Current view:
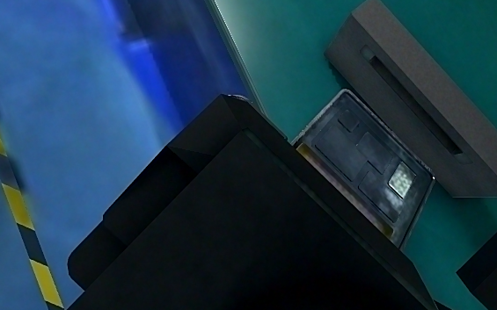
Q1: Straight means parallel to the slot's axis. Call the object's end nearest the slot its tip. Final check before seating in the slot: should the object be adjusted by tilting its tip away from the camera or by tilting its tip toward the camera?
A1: It should be adjusted by tilting its tip 19° toward the camera.
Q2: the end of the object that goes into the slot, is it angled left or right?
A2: left
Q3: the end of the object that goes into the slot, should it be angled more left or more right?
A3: right
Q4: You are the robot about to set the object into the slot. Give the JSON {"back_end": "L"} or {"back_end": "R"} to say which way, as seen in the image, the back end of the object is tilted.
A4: {"back_end": "R"}
